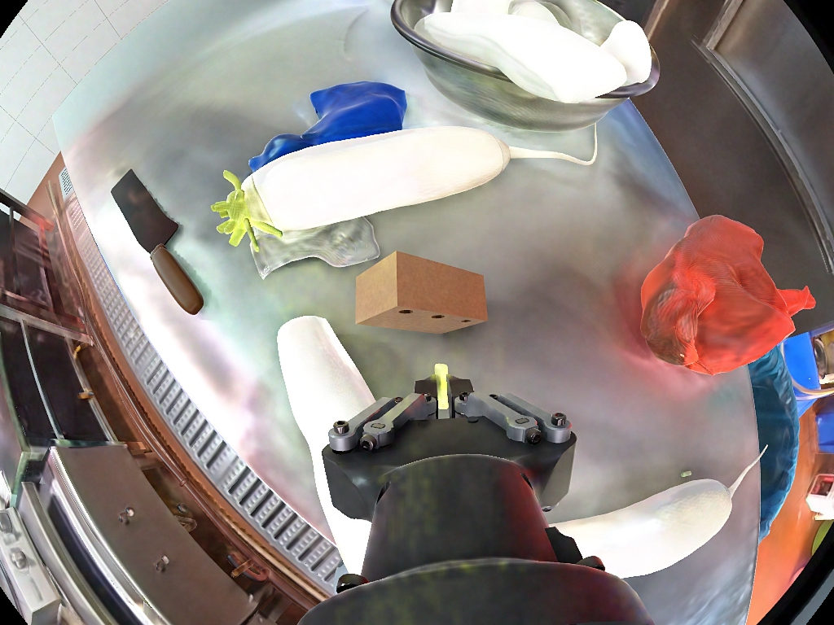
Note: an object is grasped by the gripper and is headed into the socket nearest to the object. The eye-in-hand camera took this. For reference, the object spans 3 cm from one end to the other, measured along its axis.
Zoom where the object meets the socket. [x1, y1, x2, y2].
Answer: [390, 270, 530, 410]
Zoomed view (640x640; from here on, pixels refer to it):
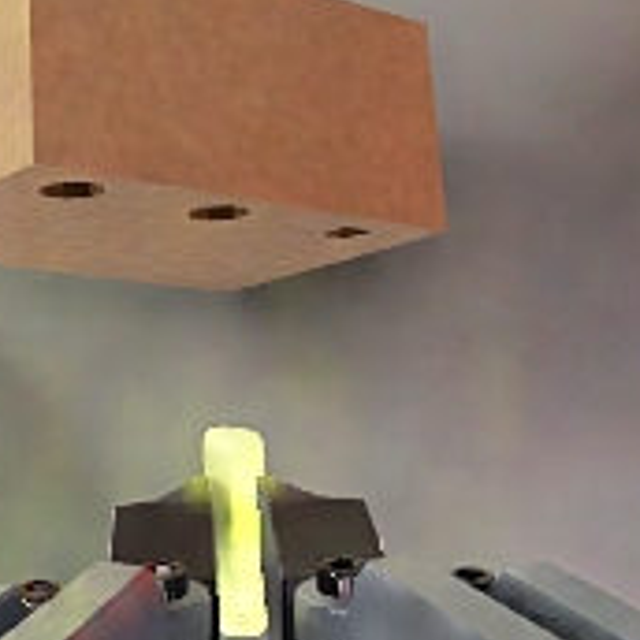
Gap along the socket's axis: 32 mm
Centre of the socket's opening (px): [218, 213]
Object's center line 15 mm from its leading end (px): [234, 531]

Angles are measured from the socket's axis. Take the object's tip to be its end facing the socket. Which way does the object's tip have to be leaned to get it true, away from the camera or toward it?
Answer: Away

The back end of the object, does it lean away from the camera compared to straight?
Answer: Yes
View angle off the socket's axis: 76.0 degrees
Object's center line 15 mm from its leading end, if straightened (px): [235, 532]
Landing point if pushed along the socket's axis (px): [219, 213]
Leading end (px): [230, 428]
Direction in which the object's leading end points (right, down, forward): [-0.04, -1.00, 0.06]

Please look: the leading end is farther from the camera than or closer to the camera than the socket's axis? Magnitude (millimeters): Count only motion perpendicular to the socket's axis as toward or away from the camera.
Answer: Unclear from this view: somewhere between 7 mm closer and 3 mm farther. I'd look again from closer, or from another side.
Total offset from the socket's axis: 0 mm
